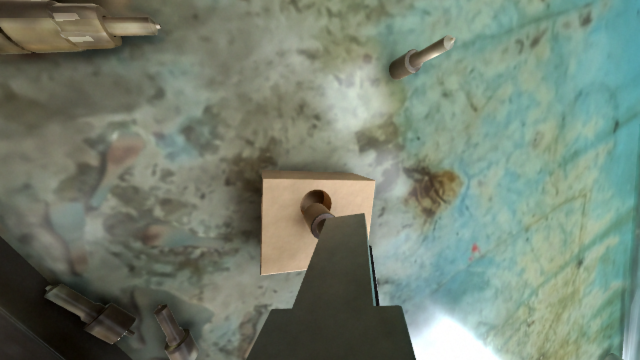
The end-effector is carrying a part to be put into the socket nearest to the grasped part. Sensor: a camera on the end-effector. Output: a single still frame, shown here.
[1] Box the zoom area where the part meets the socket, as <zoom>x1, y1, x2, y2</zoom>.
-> <zoom>260, 160, 360, 260</zoom>
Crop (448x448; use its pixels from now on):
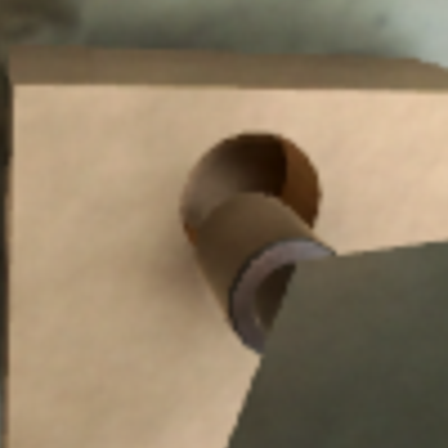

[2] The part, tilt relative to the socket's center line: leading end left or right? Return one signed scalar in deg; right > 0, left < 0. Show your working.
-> Leading end at (247, 245)
10 mm back along its center line: (271, 274)
If it were straight, that would be at (270, 275)
The difference has a component of 1.1 px right
At about 8.42 px/mm, that's 1.1 / 8.42 = 0.1 mm
Its rear end leans asin(0.1 / 10) = 1° that way, so its leading end points left
=> -1

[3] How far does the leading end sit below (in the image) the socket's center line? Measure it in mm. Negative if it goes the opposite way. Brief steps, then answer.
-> Leading end at (247, 245), socket at (252, 203)
Gap along the axis ≈ 0.3 mm
Pushed straight in, it lands at (247, 244)
Its miss has a component of 40.9 px down in the image
Scale that way ≈ 7.61 px/mm
Offset = 40.9 / 7.61 = 5.4 mm
=> 5.4

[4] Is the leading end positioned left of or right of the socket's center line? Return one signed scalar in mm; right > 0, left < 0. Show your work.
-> Leading end at (247, 245), socket at (252, 203)
Gap along the axis ≈ 0.3 mm
Pushed straight in, it lands at (247, 244)
Its miss has a component of 5.6 px left
Scale that way ≈ 7.74 px/mm
Offset = 5.6 / 7.74 = 0.7 mm
=> -0.7
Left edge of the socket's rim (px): (180, 209)
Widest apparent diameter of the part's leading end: 111 px
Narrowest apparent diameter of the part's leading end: 99 px
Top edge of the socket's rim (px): (252, 131)
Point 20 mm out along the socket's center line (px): (303, 261)
